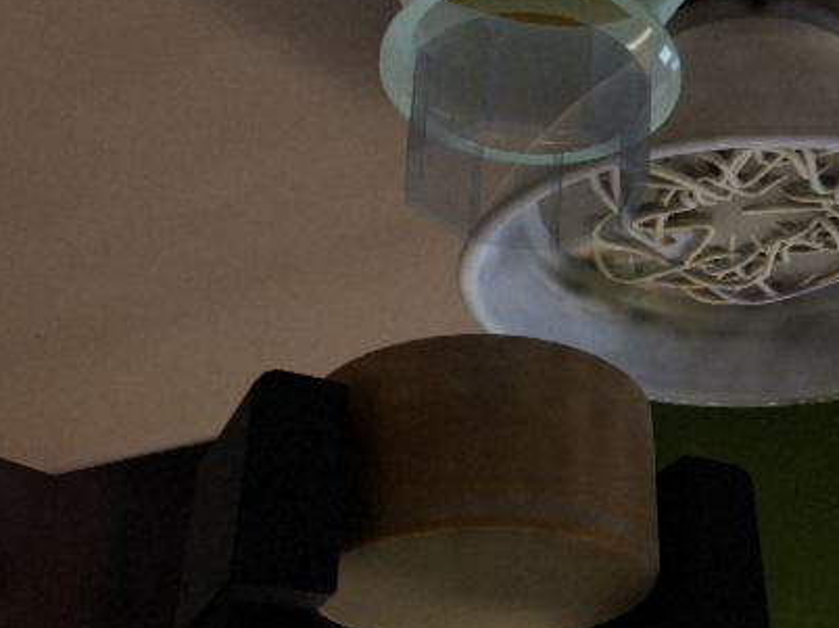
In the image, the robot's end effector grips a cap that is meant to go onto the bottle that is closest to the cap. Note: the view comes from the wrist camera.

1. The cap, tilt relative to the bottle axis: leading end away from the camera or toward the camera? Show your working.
Leading end at [477, 423]
10 mm back along its center line: [478, 525]
If it were straight, that would be at [469, 530]
The difference has a component of 4.2 px toward the camera
At about 3.06 px/mm, that's 4.2 / 3.06 = 1.4 mm
Its rear end leans asin(1.4 / 10) = 8° that way, so its leading end points away from the camera
Final answer: Away
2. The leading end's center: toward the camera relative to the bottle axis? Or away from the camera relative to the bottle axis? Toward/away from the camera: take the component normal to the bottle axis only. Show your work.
Leading end at [477, 423], bottle at [523, 192]
Gap along the axis ≈ 27.4 mm
Pushed straight on, it lands at [496, 163]
Its miss has a component of 26.9 px toward the camera
Scale that way ≈ 5.28 px/mm
Offset = 26.9 / 5.28 = 5.1 mm
Final answer: Toward
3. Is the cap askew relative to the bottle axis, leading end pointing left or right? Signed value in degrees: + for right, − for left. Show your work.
Leading end at [477, 423]
10 mm back along its center line: [478, 525]
If it were straight, that would be at [469, 530]
The difference has a component of 9.2 px right
At about 11.51 px/mm, that's 9.2 / 11.51 = 0.8 mm
Its rear end leans asin(0.8 / 10) = 5° that way, so its leading end points left
Final answer: -5
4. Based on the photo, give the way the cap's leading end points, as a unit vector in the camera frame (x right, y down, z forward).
[-0.05, -0.88, 0.48]
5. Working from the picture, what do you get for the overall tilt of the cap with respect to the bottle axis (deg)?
9
